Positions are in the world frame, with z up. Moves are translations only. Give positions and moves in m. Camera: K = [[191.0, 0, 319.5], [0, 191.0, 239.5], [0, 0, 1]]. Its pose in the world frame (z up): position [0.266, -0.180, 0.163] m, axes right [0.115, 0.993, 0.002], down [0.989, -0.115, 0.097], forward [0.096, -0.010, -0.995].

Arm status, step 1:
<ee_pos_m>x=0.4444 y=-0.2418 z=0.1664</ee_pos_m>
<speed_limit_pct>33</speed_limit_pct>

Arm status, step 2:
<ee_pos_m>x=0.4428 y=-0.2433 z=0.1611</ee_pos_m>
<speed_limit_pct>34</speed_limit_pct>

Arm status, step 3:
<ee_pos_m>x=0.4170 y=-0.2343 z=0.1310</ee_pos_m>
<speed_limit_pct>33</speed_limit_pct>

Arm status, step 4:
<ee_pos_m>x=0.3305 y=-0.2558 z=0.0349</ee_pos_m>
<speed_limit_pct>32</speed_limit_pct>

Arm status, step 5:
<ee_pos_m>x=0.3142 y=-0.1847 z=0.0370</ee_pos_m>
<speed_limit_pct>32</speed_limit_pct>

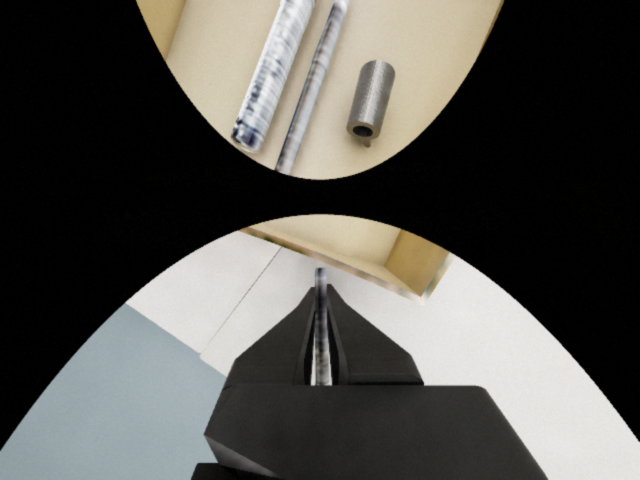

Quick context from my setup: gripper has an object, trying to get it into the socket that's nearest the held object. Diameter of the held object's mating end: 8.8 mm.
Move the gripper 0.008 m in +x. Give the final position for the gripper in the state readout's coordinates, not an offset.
x=0.3222 y=-0.1847 z=0.0370
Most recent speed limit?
32%
